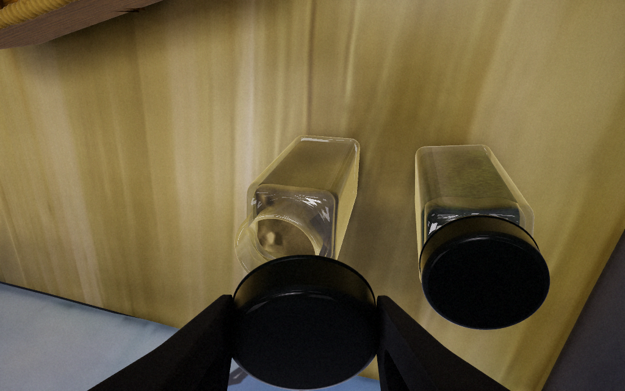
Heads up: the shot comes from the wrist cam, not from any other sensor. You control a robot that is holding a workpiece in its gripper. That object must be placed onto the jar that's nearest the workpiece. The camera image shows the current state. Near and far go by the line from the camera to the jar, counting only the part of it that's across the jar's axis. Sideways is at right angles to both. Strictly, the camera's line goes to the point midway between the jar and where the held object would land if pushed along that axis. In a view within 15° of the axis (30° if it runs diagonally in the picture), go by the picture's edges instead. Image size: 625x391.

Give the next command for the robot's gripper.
Tilt the workpiece's tail end 15 degrees left, pivoting on its leading end. Shift the workpiece 17 mm left and 12 mm to the far side. Then push it straight on.
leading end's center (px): [304, 309]
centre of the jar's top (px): [276, 254]
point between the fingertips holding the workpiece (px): [304, 311]
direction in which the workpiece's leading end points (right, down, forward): [-0.02, -0.51, 0.86]
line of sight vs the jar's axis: 38 degrees
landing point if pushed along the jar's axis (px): [325, 249]
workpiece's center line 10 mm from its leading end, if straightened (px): [295, 333]
